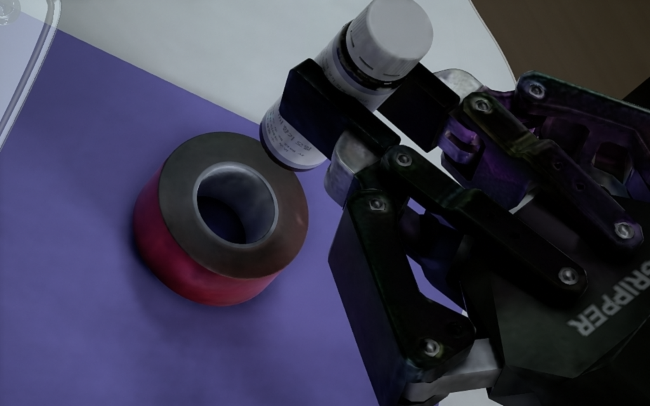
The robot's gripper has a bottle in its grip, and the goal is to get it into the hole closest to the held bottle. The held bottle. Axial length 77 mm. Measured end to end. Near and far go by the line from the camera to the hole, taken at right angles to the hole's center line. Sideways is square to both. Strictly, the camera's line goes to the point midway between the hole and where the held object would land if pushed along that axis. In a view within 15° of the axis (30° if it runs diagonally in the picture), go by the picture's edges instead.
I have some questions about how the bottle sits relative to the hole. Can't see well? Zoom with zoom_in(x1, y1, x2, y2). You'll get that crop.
zoom_in(130, 0, 510, 380)
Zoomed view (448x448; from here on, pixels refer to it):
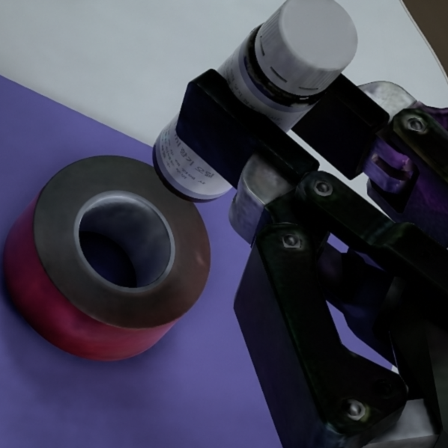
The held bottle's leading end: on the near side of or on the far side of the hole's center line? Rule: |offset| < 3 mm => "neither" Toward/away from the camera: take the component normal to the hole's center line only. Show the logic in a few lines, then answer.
Bottom at [191, 164], hole at [125, 240]
Gap along the axis ≈ 33.1 mm
Pushed straight in, it lands at [143, 214]
Its miss has a component of 31.1 px to the far side
Scale that way ≈ 3.09 px/mm
Offset = 31.1 / 3.09 = 10.1 mm
=> Far side
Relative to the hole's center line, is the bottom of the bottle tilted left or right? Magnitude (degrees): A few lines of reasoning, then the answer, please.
Bottom at [191, 164]
50 mm back along its center line: [271, 80]
If it were straight, that would be at [271, 79]
The difference has a component of 0.6 px right
At about 4.07 px/mm, that's 0.6 / 4.07 = 0.1 mm
Its top leans asin(0.1 / 50) = 0° that way
=> 0°
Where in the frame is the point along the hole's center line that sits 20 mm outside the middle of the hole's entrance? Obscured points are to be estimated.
[153, 211]
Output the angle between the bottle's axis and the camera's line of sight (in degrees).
35°
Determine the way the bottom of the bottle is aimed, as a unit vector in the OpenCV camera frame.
[-0.41, 0.39, 0.83]
